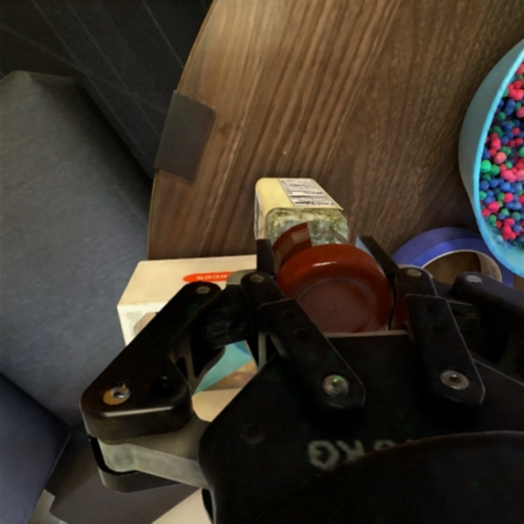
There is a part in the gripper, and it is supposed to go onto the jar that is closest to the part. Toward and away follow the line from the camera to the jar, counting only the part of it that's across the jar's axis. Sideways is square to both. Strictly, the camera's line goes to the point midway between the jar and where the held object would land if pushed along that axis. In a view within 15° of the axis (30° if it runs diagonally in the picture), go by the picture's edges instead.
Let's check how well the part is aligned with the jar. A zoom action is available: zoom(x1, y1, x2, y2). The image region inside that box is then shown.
zoom(170, 190, 380, 400)
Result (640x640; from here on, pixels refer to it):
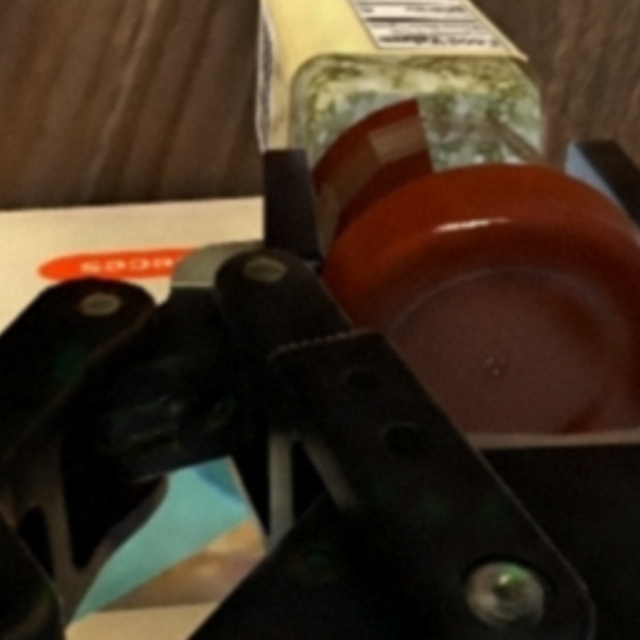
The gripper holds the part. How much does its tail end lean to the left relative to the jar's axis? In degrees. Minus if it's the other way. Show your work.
Leading end at (478, 312)
10 mm back along its center line: (493, 360)
If it were straight, that would be at (499, 354)
The difference has a component of 7.7 px to the left
At about 8.28 px/mm, that's 7.7 / 8.28 = 0.9 mm
Its tail end leans asin(0.9 / 10) = 5° that way, so its leading end points to the right
So: 5
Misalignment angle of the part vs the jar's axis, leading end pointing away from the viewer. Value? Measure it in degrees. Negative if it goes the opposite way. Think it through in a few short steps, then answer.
If it were straight, the part would be seen about 34° from end-on
It's seen about 38° from end-on
Its tail end leans 38 - 34 = 4° away from the viewer, so its leading end points toward the viewer
So: -4
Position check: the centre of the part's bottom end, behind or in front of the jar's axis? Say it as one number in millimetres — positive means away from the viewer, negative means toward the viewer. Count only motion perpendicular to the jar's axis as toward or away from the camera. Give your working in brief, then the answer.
Leading end at (478, 312), jar at (448, 255)
Gap along the axis ≈ 19.9 mm
Pushed straight on, it lands at (443, 243)
Its miss has a component of 12.6 px toward the viewer
Scale that way ≈ 5.89 px/mm
Offset = 12.6 / 5.89 = 2.1 mm
So: -2.1
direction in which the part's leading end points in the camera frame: [-0.04, -0.51, 0.86]
